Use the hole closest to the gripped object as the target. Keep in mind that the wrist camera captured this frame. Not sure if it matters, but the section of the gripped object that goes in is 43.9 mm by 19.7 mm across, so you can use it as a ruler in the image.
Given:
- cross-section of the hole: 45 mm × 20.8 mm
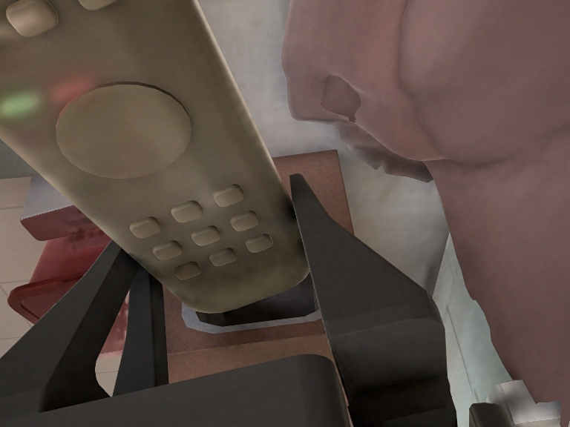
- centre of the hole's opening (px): [261, 294]
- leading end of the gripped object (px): [257, 284]
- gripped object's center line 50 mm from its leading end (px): [197, 204]
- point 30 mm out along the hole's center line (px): [249, 241]
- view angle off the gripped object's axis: 31 degrees
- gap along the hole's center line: 7 mm
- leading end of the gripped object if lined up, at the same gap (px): [259, 283]
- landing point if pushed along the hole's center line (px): [260, 295]
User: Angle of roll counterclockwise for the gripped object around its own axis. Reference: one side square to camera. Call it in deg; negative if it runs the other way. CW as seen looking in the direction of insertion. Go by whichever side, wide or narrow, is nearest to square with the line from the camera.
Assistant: -20
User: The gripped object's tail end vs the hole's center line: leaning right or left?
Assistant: left
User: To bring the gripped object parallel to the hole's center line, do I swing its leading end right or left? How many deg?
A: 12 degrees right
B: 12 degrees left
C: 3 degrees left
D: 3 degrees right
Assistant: B
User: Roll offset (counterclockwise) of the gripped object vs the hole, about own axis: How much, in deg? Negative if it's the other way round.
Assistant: +8
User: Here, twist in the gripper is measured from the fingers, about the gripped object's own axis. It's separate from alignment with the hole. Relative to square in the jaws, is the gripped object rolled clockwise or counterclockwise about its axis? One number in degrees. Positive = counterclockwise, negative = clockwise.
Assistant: +5
